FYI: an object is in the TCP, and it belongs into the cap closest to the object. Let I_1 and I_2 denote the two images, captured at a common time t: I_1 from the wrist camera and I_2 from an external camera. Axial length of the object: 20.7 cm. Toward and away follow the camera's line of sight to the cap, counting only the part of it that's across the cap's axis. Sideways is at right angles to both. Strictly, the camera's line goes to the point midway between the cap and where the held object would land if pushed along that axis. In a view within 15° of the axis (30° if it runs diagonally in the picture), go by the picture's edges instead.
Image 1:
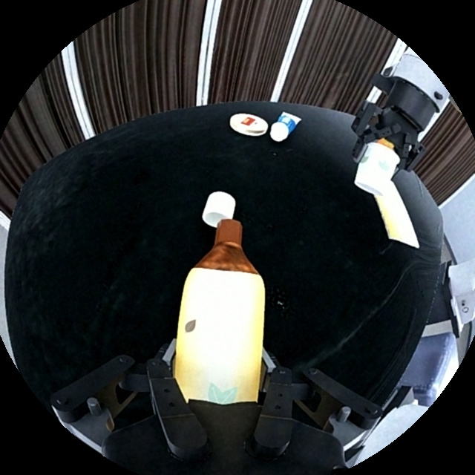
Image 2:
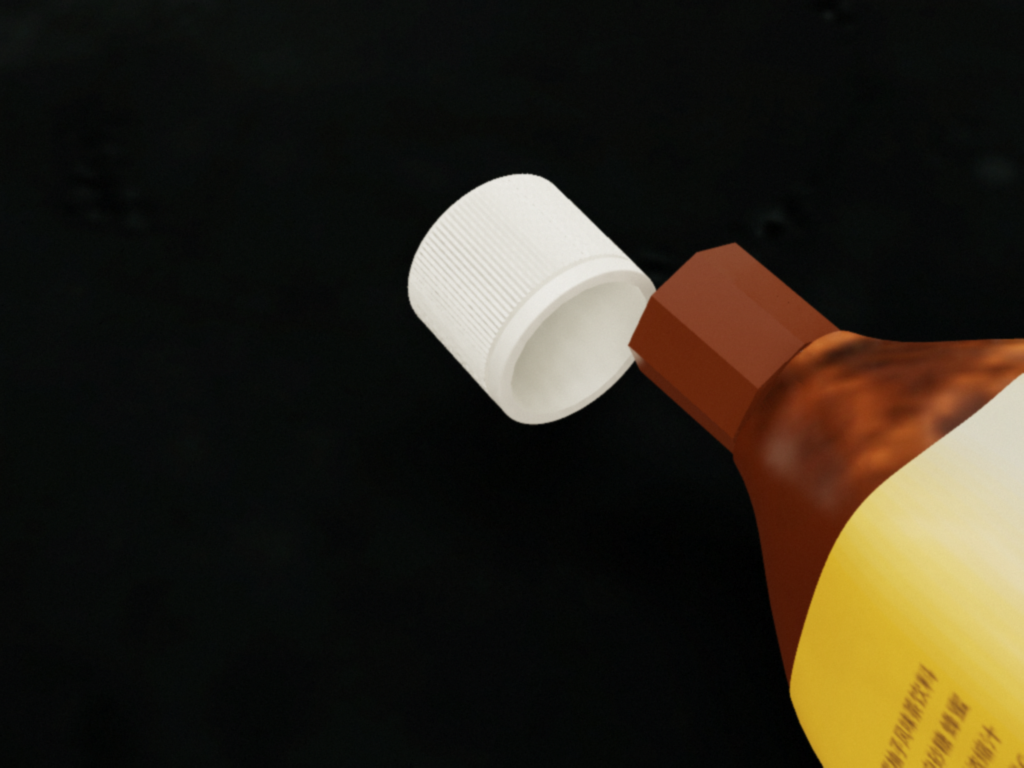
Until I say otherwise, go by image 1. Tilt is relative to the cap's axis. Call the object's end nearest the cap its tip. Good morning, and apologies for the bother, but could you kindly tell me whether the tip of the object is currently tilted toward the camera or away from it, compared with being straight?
Toward

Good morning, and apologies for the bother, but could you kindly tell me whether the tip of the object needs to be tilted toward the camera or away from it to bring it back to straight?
Away

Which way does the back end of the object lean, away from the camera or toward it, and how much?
Away from the camera, 2 degrees.

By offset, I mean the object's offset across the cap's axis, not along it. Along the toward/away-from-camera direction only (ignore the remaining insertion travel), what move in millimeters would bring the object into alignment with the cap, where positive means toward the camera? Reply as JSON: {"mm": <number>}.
{"mm": -8}

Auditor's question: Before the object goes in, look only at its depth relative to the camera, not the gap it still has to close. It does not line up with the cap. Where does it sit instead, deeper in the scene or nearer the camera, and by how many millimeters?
Nearer the camera, 8 mm

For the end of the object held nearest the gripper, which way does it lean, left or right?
right

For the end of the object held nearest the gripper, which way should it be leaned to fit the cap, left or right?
left

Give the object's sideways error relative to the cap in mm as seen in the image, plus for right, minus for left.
+14 mm
